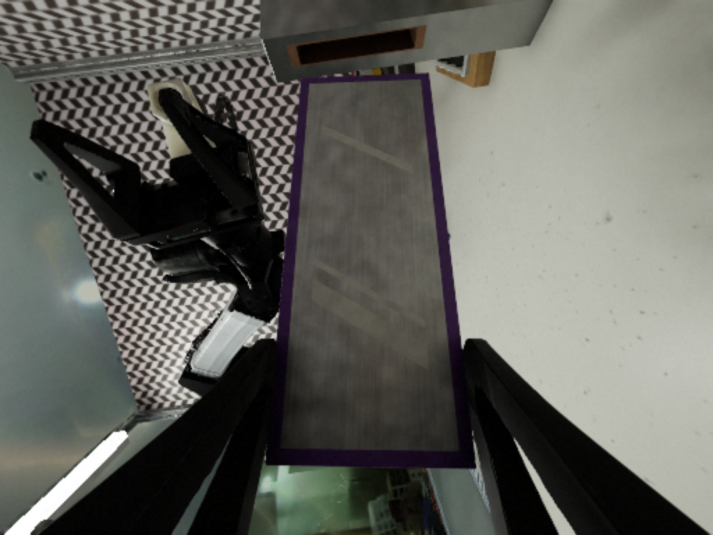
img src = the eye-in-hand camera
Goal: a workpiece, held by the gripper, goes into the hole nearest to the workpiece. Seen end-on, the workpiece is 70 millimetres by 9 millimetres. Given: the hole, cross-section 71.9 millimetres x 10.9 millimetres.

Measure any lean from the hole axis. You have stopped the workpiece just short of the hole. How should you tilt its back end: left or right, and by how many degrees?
Right, 7°
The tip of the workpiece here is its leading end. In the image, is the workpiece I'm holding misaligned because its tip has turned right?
Yes
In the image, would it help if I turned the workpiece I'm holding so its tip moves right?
No
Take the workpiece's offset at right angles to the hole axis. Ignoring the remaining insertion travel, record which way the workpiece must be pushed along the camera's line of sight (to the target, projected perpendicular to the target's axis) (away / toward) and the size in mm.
Away, 1.9 mm
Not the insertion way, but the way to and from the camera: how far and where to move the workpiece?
1.9 mm farther from the camera
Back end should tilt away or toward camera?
away
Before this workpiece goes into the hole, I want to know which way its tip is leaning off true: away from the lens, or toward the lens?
Away from the lens
